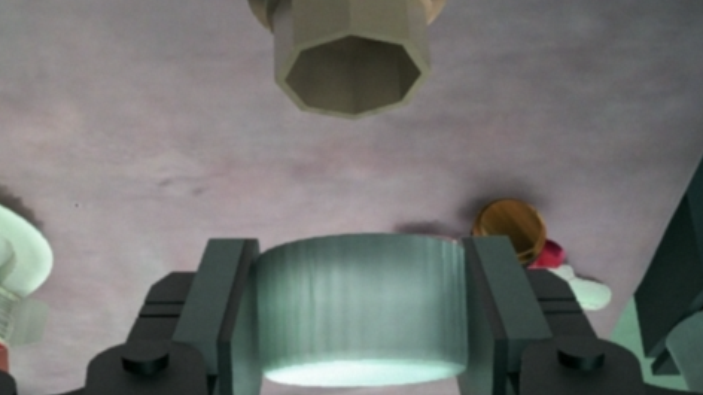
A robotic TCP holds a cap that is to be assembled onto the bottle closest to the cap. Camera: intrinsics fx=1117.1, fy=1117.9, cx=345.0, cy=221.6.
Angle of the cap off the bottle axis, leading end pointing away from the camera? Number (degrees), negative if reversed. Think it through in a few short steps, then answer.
If it were straight, the cap would be seen about 64° from end-on
It's seen about 78° from end-on
Its rear end leans 78 - 64 = 14° away from the camera, so its leading end points towards the camera
Answer: -14

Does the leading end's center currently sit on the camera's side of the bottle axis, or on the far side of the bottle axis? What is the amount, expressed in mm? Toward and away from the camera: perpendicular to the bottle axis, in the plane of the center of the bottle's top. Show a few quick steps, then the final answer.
Leading end at (361, 257), bottle at (353, 77)
Gap along the axis ≈ 29.9 mm
Pushed straight on, it lands at (351, 78)
Its miss has a component of 0.7 px away from the camera
Scale that way ≈ 3.86 px/mm
Offset = 0.7 / 3.86 = 0.2 mm
Answer: far side, 0.2 mm

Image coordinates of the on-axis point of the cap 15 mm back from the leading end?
(365, 366)

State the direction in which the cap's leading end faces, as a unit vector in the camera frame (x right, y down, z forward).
[-0.03, -0.97, 0.25]

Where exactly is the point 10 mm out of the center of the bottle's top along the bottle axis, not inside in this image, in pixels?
(356, 133)

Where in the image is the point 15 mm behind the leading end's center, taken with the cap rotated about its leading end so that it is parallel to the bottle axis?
(366, 359)

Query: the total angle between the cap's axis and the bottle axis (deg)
13 deg
